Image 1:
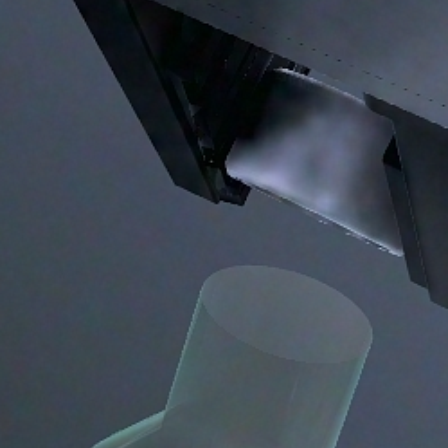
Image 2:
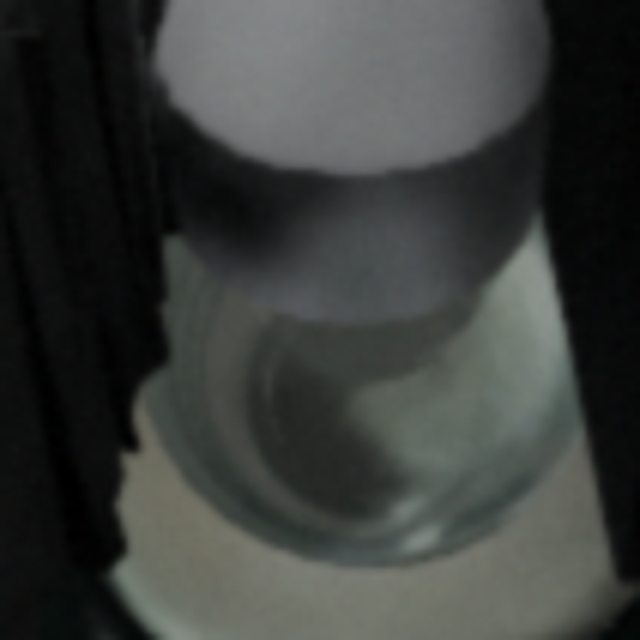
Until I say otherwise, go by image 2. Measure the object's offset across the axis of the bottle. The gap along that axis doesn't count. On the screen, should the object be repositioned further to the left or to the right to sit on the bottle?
It should be repositioned further to the right.
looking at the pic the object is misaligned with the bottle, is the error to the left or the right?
to the left
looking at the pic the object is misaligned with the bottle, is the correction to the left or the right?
to the right
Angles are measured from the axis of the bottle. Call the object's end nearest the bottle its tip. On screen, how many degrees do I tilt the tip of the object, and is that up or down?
28.7°, up
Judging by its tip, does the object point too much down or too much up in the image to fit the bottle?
down
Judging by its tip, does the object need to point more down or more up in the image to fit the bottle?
up
